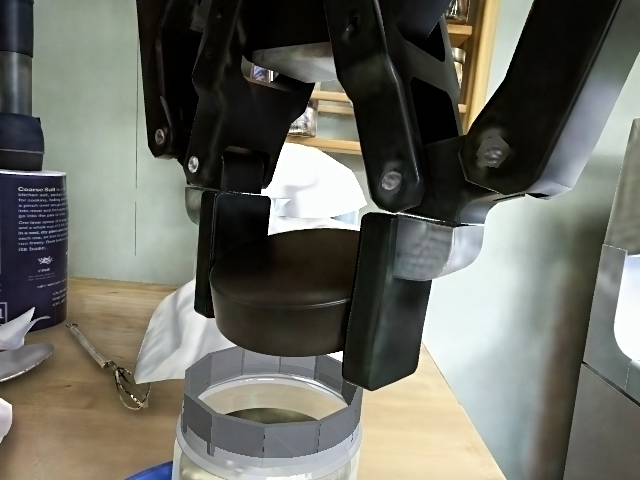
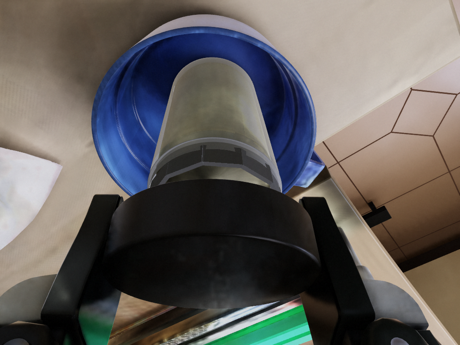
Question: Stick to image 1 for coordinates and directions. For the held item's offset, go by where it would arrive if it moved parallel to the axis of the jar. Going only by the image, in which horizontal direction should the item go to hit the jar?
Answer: Leftward
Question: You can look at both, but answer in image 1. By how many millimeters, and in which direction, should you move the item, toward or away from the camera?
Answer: 9.3 mm toward the camera
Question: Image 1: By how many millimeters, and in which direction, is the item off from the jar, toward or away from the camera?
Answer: 9.3 mm away from the camera
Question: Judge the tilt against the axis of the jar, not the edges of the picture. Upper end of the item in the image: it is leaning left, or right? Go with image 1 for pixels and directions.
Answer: left
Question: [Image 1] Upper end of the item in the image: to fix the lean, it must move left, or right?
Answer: right
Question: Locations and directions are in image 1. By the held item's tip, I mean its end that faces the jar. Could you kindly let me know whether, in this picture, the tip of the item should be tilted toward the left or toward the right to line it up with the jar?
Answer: The tip should be tilted toward the left.
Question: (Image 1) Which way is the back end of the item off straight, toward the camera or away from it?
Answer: Toward the camera, by 11°.
